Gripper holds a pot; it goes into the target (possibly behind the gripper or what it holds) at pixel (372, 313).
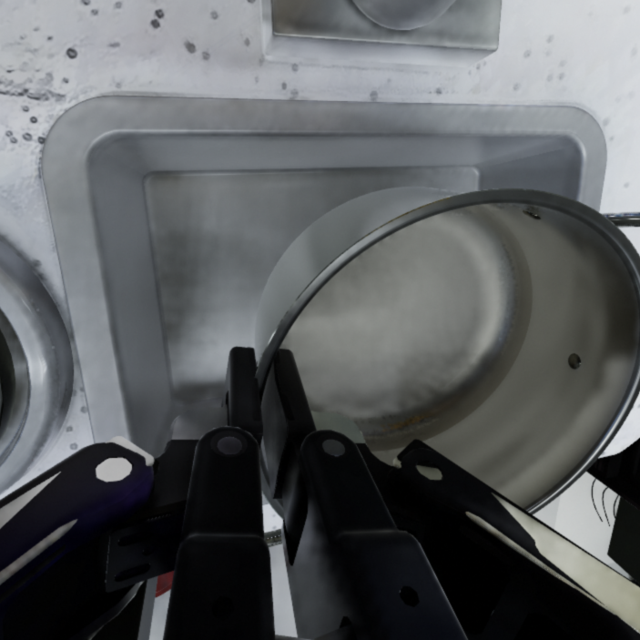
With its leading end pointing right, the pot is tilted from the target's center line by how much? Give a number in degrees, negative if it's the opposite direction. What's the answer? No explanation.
3
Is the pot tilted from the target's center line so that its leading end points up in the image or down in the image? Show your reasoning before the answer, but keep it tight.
Leading end at (387, 320)
50 mm back along its center line: (444, 387)
If it were straight, that would be at (453, 367)
The difference has a component of 19.7 px down in the image
At about 2.83 px/mm, that's 19.7 / 2.83 = 7.0 mm
Its back end leans asin(7.0 / 50) = 8° that way, so its leading end points up in the image
Answer: Up
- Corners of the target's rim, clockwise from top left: (80, 133), (589, 134), (550, 422), (141, 503)
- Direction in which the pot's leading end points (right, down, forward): [-0.19, -0.37, 0.91]
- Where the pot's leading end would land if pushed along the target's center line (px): (376, 313)
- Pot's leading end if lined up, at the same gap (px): (383, 321)
